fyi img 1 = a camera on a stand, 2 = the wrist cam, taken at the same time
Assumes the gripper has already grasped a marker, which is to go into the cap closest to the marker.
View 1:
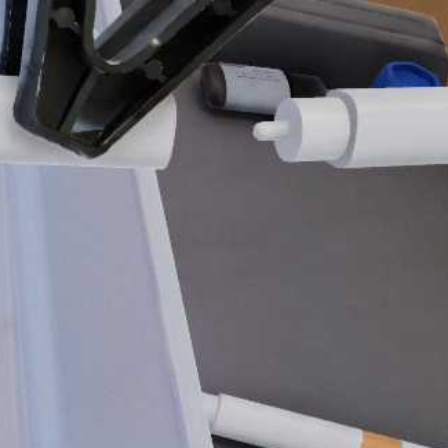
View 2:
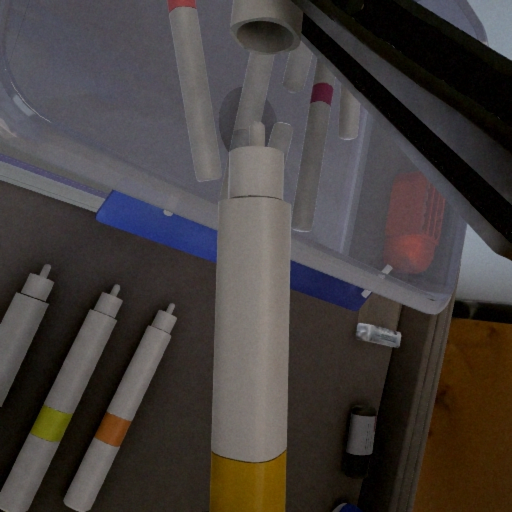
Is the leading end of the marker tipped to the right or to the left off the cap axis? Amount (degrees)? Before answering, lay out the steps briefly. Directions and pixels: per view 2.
Leading end at [257, 121]
50 mm back along its center line: [250, 390]
If it were straight, that would be at [229, 388]
The difference has a component of 21.6 px to the right
At about 5.48 px/mm, that's 21.6 / 5.48 = 3.9 mm
Its back end leans asin(3.9 / 50) = 4° that way, so its leading end points to the left
=> 4° left
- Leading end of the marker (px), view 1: [254, 131]
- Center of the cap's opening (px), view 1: [160, 127]
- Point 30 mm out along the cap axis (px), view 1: [325, 136]
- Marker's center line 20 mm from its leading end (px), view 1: [359, 128]
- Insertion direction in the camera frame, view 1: [-0.95, 0.03, -0.32]
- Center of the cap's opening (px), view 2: [265, 37]
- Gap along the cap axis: 16.5 mm
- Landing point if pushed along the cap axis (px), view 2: [266, 37]
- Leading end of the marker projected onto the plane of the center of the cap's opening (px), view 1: [161, 126]
